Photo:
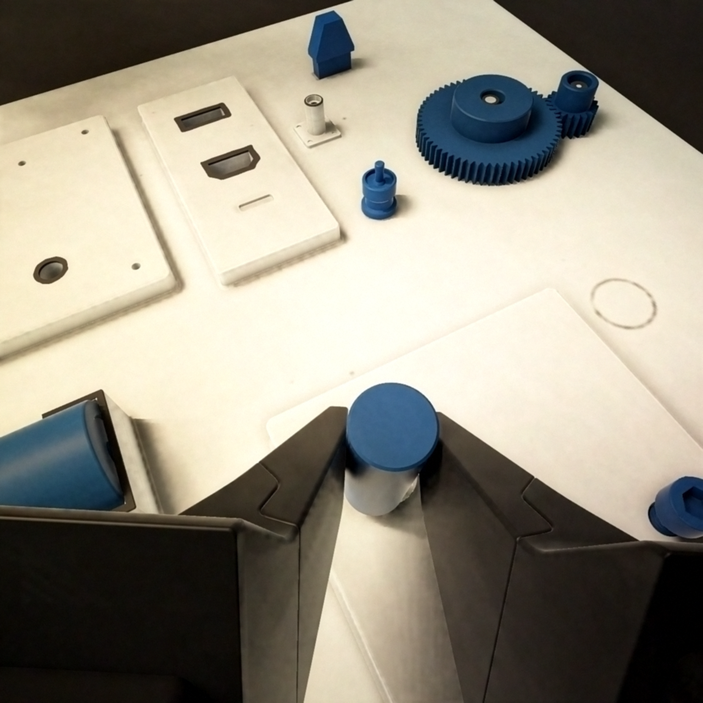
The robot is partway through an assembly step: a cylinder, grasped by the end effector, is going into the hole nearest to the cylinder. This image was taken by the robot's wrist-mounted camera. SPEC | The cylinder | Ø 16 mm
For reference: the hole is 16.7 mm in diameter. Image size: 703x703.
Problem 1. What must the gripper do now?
Swing the cylinder's tail end 4° left and 5° farther from the camera, pivoting on its bottom. Shift the cylinder 3.2 mm right and 5.1 mm farther from the camera. Then guide it straight in.
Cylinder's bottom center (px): (373, 484)
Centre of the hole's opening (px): (386, 474)
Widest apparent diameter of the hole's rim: 62 px
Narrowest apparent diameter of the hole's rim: 59 px
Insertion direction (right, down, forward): [0.04, 0.52, 0.86]
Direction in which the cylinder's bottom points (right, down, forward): [-0.03, 0.44, 0.90]
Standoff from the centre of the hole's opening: 7.5 mm
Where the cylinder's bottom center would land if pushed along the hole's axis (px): (373, 492)
